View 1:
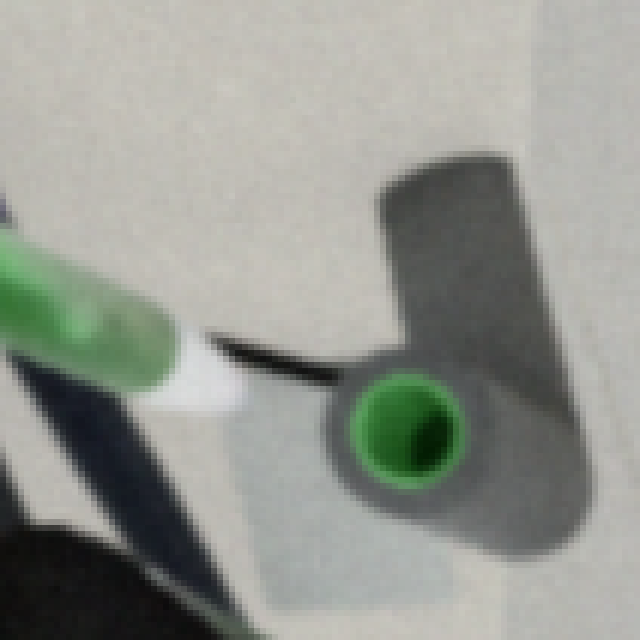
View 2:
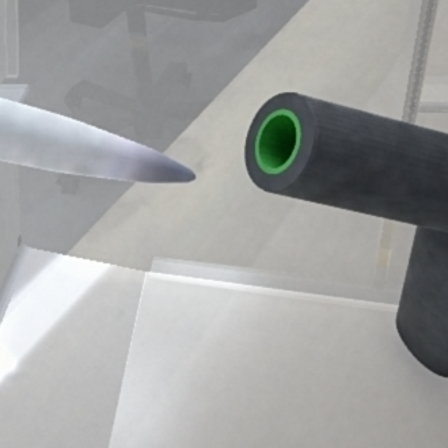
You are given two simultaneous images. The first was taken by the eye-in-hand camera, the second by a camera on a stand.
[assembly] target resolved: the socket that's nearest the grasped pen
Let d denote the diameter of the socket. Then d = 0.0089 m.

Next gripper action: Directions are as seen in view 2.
Move the grasped pen 8 mm toward the top of the picture and 6 mm away from the viewer. Then push it straight in.
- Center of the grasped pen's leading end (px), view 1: (244, 398)
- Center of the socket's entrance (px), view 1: (407, 430)
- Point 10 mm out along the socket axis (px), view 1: (377, 416)
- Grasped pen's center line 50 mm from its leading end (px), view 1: (53, 310)
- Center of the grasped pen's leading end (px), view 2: (194, 177)
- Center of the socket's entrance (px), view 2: (276, 141)
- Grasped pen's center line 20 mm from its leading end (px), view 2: (68, 146)
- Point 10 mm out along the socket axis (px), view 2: (223, 128)
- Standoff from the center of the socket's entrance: 17 mm
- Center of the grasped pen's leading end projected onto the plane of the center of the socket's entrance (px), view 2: (290, 198)
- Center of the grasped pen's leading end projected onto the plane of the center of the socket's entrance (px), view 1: (300, 422)
